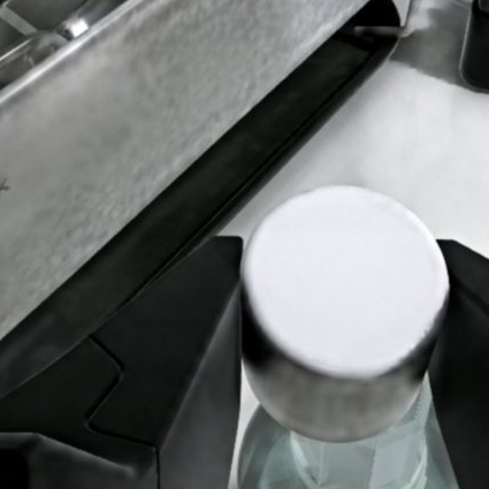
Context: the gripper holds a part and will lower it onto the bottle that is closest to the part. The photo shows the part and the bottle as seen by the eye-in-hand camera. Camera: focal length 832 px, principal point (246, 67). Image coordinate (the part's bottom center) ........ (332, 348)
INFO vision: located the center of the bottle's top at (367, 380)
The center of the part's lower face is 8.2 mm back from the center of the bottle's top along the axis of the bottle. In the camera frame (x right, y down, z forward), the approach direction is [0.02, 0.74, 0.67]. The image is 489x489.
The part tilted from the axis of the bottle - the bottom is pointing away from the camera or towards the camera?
away
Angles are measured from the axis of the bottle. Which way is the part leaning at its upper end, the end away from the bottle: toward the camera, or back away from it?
Toward the camera
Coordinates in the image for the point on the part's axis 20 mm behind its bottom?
(343, 275)
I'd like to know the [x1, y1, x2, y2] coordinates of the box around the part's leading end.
[241, 265, 424, 444]
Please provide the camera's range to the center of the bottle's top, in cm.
11.9 cm
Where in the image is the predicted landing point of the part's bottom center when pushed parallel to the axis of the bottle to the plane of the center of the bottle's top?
(329, 380)
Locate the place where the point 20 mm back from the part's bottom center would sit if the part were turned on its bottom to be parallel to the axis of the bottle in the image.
(340, 254)
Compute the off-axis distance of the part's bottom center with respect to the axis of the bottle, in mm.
5.0 mm
